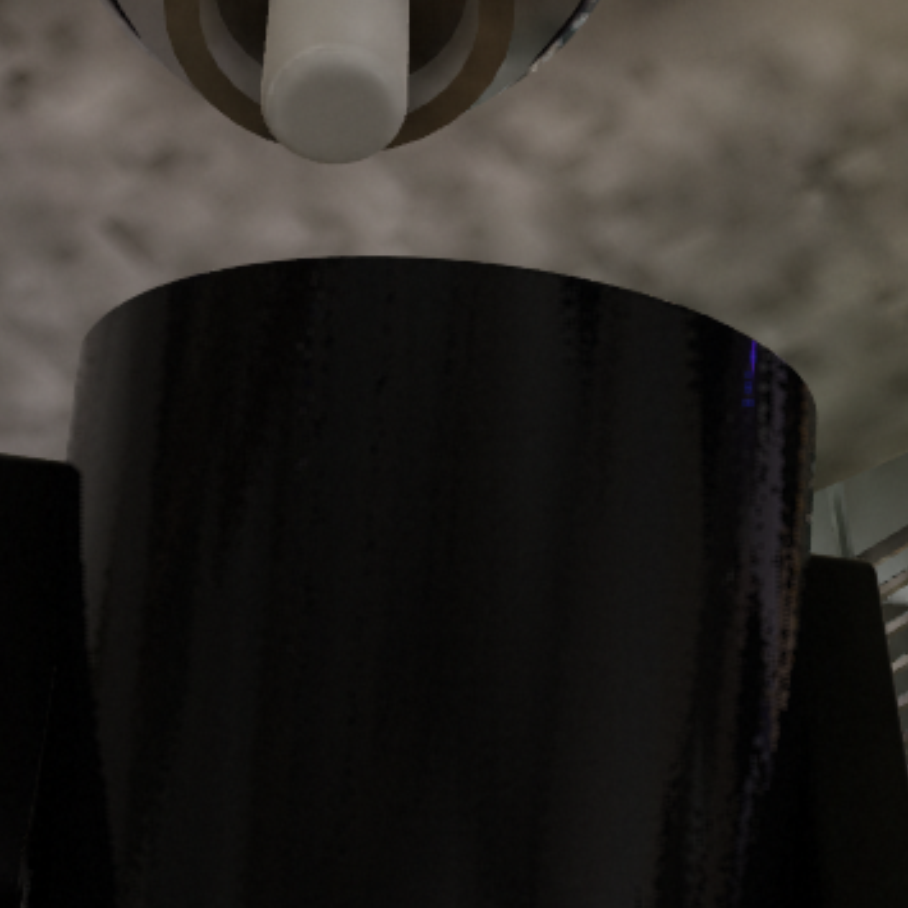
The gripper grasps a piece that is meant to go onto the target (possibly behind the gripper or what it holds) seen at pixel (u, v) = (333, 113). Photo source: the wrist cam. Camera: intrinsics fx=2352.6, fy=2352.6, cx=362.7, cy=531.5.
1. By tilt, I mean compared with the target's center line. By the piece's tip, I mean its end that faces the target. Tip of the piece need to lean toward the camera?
No
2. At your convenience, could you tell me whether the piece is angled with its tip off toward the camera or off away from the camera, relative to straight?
Toward
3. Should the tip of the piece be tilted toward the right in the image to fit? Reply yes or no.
no
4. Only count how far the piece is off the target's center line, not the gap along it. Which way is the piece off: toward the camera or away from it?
Toward the camera, 0.7 mm.
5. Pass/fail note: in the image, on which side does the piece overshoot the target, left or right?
Right
